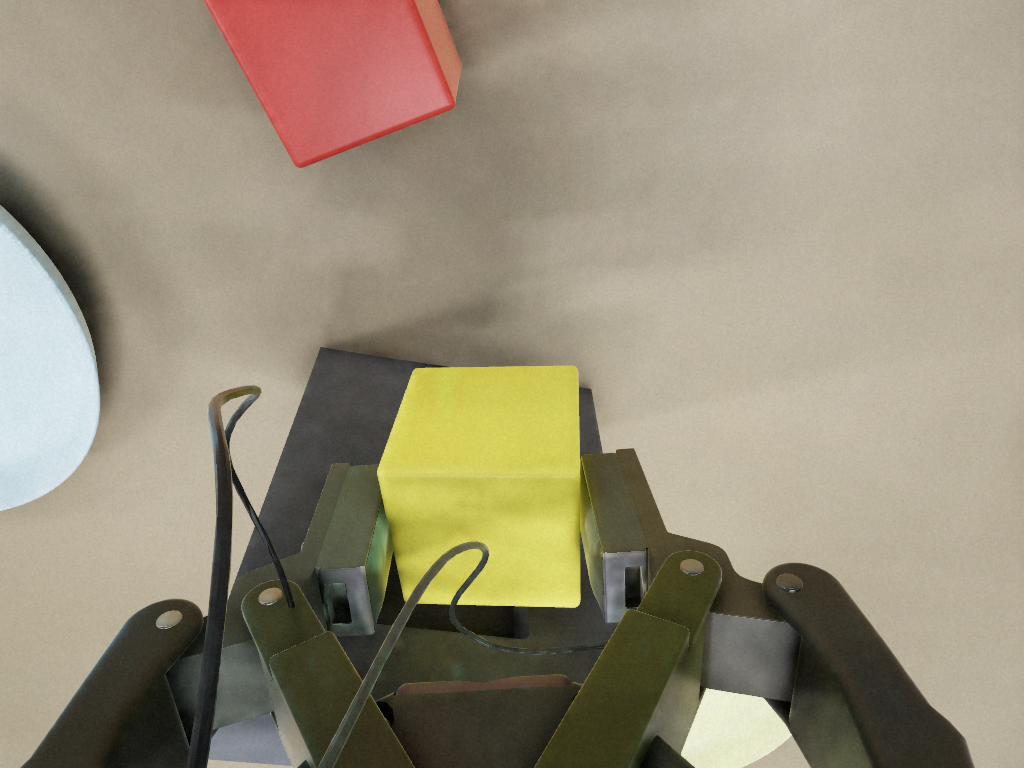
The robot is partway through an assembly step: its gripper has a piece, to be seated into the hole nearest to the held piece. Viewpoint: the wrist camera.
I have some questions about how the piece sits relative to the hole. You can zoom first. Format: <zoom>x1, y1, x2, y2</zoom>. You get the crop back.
<zoom>300, 290, 770, 760</zoom>
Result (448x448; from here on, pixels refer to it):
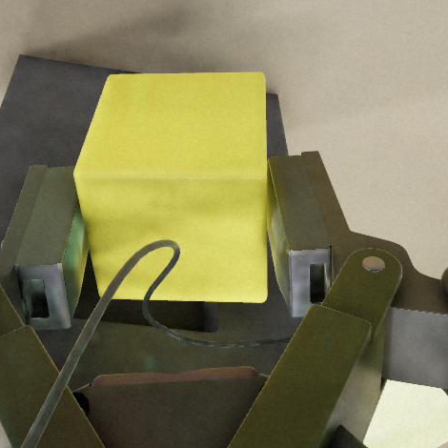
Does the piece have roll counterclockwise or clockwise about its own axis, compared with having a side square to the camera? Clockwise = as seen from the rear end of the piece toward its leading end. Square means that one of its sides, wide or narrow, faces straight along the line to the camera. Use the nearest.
Clockwise
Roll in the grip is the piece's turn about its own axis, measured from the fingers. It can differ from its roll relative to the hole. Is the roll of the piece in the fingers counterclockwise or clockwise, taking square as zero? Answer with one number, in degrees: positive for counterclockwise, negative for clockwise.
-6.2
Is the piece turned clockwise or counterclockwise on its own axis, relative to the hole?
Clockwise
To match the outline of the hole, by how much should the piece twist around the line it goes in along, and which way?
Anticlockwise, 5.2°.
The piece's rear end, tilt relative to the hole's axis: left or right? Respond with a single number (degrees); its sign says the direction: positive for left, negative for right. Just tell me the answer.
15.2
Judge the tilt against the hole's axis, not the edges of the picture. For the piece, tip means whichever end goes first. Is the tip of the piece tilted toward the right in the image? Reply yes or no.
yes
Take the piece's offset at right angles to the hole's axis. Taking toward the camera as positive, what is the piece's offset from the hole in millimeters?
-2.9 mm
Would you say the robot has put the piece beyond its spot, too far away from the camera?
Yes
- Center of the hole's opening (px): (135, 252)
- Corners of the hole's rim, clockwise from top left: (64, 184), (213, 203), (218, 333), (37, 314)
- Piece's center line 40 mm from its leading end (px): (179, 143)
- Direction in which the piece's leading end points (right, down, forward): [0.06, 0.83, 0.55]
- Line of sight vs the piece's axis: 44.1 degrees
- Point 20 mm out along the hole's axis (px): (144, 210)
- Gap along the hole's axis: 8.0 mm
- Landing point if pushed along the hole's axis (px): (184, 258)
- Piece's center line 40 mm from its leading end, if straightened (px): (215, 149)
